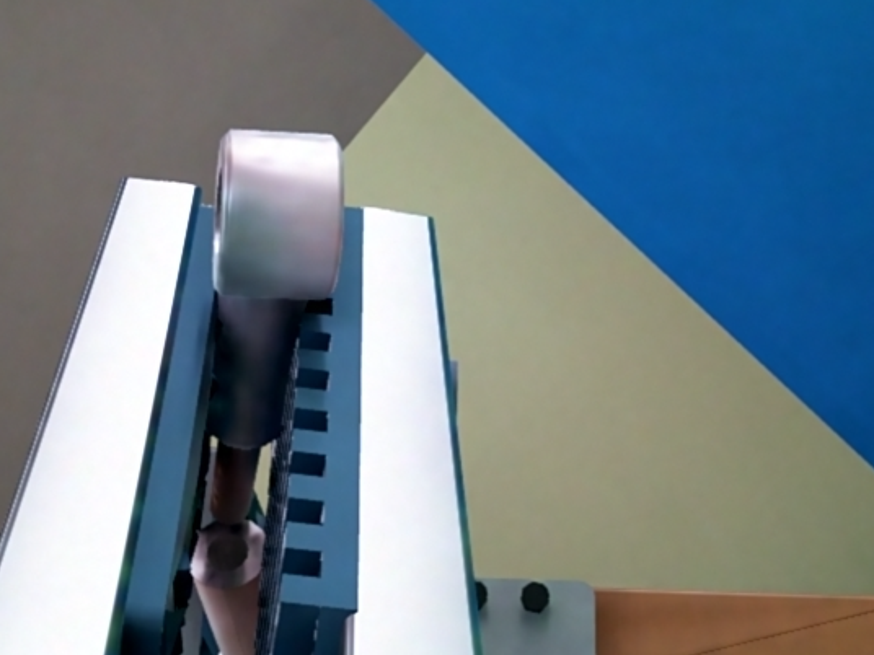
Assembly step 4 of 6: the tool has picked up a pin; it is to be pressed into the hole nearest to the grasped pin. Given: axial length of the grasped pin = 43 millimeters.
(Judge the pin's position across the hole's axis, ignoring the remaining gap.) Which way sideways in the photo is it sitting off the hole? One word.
right
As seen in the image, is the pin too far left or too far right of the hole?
Too far right
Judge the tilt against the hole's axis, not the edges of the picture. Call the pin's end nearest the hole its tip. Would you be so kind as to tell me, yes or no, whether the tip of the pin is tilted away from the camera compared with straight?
Yes
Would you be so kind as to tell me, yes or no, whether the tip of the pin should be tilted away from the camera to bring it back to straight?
No
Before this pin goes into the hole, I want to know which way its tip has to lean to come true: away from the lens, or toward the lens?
Toward the lens
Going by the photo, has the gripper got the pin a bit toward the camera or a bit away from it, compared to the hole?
A bit away from the camera, 3.5 mm.
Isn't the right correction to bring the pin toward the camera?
Yes
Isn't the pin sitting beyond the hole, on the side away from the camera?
Yes
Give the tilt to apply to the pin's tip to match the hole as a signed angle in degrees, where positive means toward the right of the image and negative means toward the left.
+10°
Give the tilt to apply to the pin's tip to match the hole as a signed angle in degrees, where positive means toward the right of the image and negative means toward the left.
+10°
